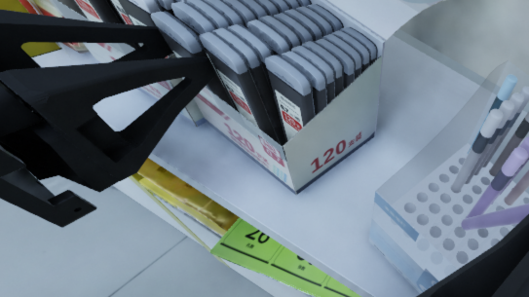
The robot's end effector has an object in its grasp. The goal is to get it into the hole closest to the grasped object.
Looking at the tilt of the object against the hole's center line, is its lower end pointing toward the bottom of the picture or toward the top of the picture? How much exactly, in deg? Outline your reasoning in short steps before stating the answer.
Lower end at (465, 224)
50 mm back along its center line: (495, 219)
If it were straight, that would be at (490, 191)
The difference has a component of 24.3 px toward the bottom of the picture
At about 1.5 px/mm, that's 24.3 / 1.5 = 16.2 mm
Its top leans asin(16.2 / 50) = 19° that way, so its lower end points toward the top of the picture
Answer: 19 degrees up

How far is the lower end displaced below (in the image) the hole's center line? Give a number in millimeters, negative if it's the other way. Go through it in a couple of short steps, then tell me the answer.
Lower end at (465, 224), hole at (460, 231)
Gap along the axis ≈ 14.8 mm
Pushed straight in, it lands at (460, 232)
Its miss has a component of 0.4 px toward the bottom of the picture
Scale that way ≈ 1.23 px/mm
Offset = 0.4 / 1.23 = 0.3 mm
Answer: 0.3

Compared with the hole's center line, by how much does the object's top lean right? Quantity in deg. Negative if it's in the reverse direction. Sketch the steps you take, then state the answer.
Lower end at (465, 224)
50 mm back along its center line: (495, 219)
If it were straight, that would be at (490, 191)
The difference has a component of 5.3 px right
At about 1.57 px/mm, that's 5.3 / 1.57 = 3.4 mm
Its top leans asin(3.4 / 50) = 4° that way, so its lower end points left
Answer: 4

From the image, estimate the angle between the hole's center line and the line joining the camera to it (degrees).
28

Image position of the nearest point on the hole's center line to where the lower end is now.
(465, 224)
